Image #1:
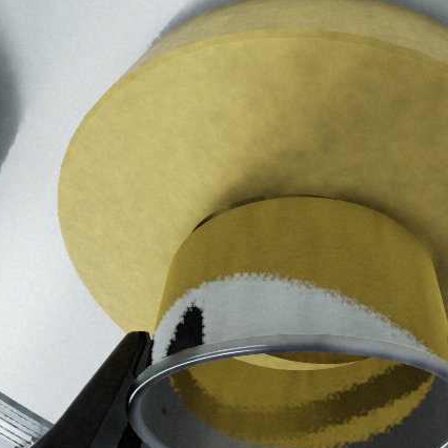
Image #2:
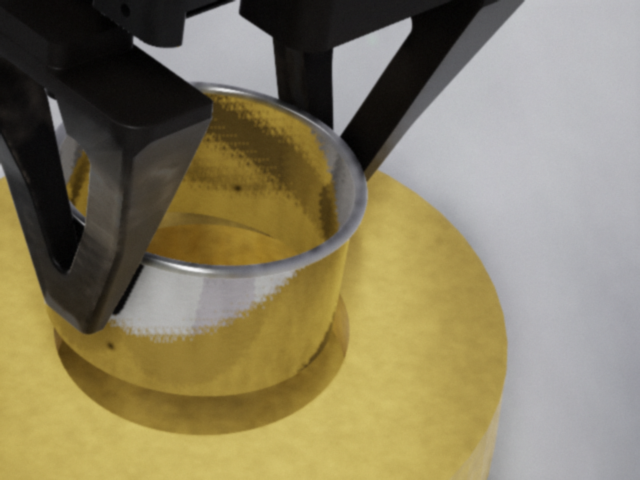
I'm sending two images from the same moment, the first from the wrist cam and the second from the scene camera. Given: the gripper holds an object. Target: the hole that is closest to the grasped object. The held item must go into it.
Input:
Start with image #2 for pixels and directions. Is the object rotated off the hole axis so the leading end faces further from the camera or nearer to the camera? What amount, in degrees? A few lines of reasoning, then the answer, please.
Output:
Leading end at (189,299)
30 mm back along its center line: (204,191)
If it were straight, that would be at (191,200)
The difference has a component of 9.6 px further from the camera
At about 3.11 px/mm, that's 9.6 / 3.11 = 3.1 mm
Its back end leans asin(3.1 / 30) = 6° that way, so its leading end points nearer to the camera
Answer: nearer, 6°
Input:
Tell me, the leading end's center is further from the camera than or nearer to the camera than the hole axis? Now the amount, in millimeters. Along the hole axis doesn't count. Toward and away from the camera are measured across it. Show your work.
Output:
Image #2: leading end at (189,299), hole at (202,324)
Image #1: leading end at (301,302), hole at (305,295)
Let g be the gap along the axis, d the offset away from image #2's camera, and s the offset to the right in image #2
s ≈ -2.9 mm
In image #2 it looks 5.7 mm out along the axis: 0.7 g + 0.71 d = 5.7
In image #1 it looks 1.7 mm out along the axis: 0.78 g - 0.49 d + 0.38 s = 1.7
Solving: g = 5.3 mm, d = 2.8 mm
Answer: further, 2.8 mm
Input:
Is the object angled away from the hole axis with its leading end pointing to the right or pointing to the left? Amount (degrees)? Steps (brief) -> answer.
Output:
Leading end at (189,299)
30 mm back along its center line: (204,191)
If it were straight, that would be at (191,200)
The difference has a component of 13.2 px to the right
At about 4.64 px/mm, that's 13.2 / 4.64 = 2.8 mm
Its back end leans asin(2.8 / 30) = 5° that way, so its leading end points to the left
Answer: left, 5°
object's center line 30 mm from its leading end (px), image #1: (301,414)
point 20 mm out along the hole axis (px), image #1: (293,361)
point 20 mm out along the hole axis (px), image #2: (203,260)
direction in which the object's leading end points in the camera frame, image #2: [-0.14, 0.79, 0.60]
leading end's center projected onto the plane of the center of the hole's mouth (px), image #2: (189,316)
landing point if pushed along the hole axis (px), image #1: (304,285)
